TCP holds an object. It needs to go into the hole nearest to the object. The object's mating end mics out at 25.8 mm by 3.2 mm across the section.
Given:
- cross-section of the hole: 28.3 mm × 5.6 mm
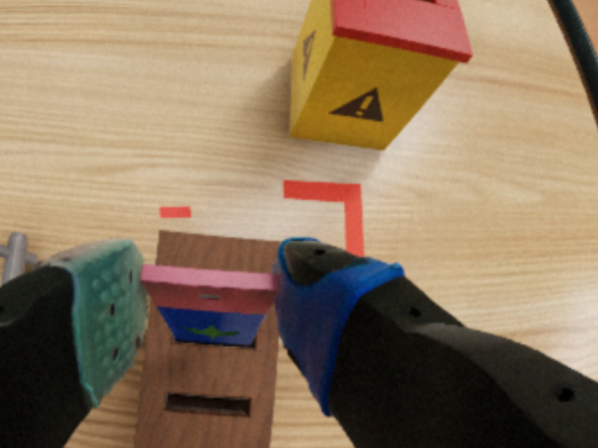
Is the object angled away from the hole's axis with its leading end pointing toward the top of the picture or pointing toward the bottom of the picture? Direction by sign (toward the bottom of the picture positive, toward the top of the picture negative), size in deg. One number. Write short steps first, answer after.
Leading end at (213, 338)
50 mm back along its center line: (211, 307)
If it were straight, that would be at (228, 332)
The difference has a component of 25.0 px toward the top of the picture
At about 4.13 px/mm, that's 25.0 / 4.13 = 6.1 mm
Its rear end leans asin(6.1 / 50) = 7° that way, so its leading end points toward the bottom of the picture
So: 7
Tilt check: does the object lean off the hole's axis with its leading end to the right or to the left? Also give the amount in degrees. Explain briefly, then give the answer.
Leading end at (213, 338)
50 mm back along its center line: (211, 307)
If it were straight, that would be at (228, 332)
The difference has a component of 16.5 px to the left
At about 4.23 px/mm, that's 16.5 / 4.23 = 3.9 mm
Its rear end leans asin(3.9 / 50) = 4° that way, so its leading end points to the right
So: 4° right
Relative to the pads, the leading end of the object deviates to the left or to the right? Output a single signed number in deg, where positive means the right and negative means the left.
-2
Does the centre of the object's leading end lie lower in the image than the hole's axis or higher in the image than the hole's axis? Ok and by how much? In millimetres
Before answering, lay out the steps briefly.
Leading end at (213, 338), hole at (213, 337)
Gap along the axis ≈ 1.9 mm
Pushed straight in, it lands at (212, 338)
Its miss has a component of 0.8 px toward the bottom of the picture
Scale that way ≈ 2.82 px/mm
Offset = 0.8 / 2.82 = 0.3 mm
So: 0.3 mm lower
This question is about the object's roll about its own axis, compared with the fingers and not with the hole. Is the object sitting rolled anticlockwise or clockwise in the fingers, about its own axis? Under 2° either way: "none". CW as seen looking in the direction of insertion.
Clockwise
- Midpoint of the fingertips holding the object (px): (210, 246)
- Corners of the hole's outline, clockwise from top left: (172, 324), (256, 331), (254, 349), (170, 342)
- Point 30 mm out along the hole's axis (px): (221, 334)
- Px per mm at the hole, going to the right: 2.9
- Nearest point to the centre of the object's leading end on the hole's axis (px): (214, 337)
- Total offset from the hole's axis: 0.4 mm
